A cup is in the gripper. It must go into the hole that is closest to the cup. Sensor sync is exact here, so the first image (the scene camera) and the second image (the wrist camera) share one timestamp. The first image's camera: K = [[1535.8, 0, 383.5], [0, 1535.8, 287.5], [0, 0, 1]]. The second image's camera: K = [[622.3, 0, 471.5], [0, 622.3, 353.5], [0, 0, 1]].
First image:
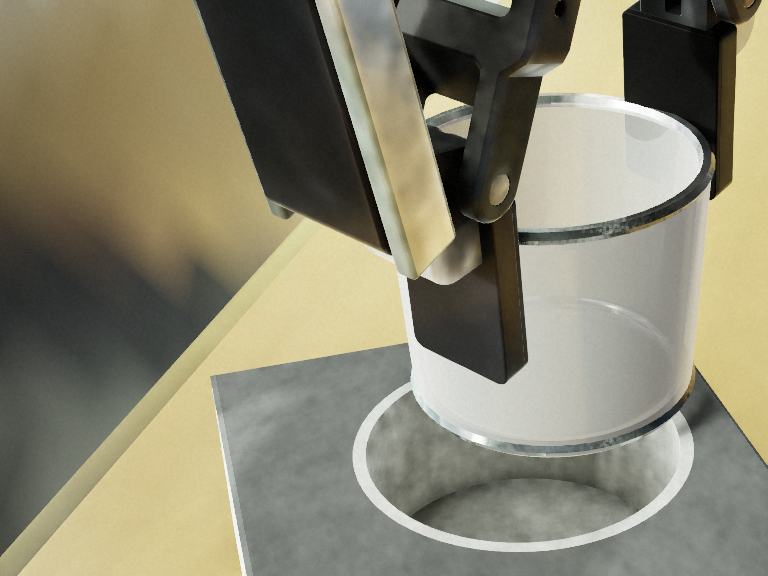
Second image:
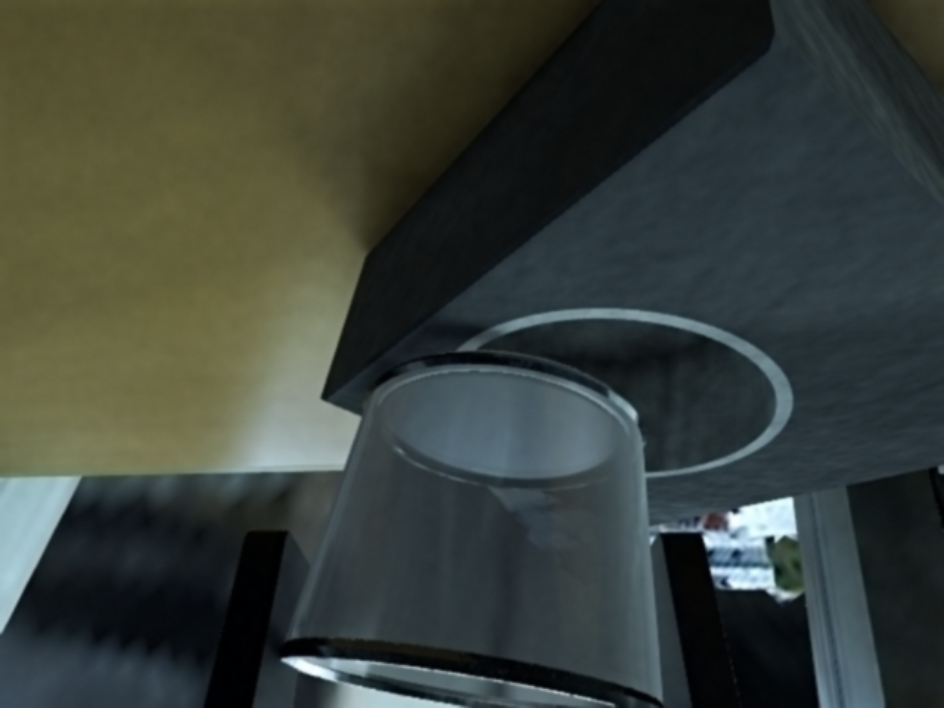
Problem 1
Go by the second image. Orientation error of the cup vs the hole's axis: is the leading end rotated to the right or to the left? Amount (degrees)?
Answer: 0°
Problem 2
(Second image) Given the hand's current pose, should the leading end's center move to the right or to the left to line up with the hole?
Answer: Right
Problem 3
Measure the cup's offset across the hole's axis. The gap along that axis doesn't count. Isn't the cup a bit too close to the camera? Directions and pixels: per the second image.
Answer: No
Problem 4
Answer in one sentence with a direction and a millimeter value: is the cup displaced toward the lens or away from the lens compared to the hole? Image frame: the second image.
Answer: It is displaced 7 mm away from the lens.
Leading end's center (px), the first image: [551, 382]
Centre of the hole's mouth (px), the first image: [521, 443]
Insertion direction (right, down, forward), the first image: [0.08, 0.87, 0.48]
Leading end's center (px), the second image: [502, 419]
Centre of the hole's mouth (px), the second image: [605, 411]
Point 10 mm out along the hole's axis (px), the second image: [603, 457]
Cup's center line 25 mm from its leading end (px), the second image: [487, 537]
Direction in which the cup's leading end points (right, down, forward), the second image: [0.14, -0.83, 0.54]
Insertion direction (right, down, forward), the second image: [0.15, -0.83, 0.53]
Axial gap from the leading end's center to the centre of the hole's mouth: 1 mm
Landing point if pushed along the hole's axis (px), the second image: [503, 416]
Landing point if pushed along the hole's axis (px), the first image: [551, 385]
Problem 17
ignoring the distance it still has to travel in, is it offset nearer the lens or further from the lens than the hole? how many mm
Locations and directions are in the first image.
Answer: further from the lens, 20 mm
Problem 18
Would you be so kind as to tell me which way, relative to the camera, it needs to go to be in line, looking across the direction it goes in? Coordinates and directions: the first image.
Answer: Toward the camera
